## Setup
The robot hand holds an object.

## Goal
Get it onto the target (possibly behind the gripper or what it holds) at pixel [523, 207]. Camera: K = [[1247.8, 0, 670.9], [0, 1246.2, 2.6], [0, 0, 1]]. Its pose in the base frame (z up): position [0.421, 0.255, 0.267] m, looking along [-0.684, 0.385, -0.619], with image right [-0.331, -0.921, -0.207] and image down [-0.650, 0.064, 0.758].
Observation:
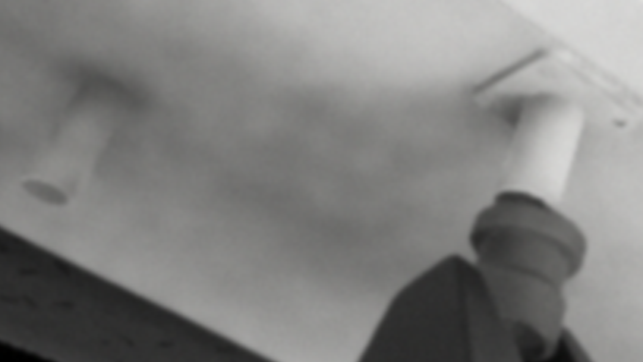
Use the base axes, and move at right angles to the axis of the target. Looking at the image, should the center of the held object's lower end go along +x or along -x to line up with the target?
+x
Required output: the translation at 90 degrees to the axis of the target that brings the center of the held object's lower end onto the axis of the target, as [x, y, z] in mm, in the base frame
[2.6, 0.6, 0.0]
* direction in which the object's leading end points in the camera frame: [0.18, -0.75, 0.63]
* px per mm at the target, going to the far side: 3.7
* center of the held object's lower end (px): [531, 231]
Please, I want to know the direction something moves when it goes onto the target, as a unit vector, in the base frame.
[0.00, 0.00, -1.00]
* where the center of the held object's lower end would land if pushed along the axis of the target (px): [536, 217]
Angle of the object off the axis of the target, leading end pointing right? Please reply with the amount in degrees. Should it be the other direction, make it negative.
-1
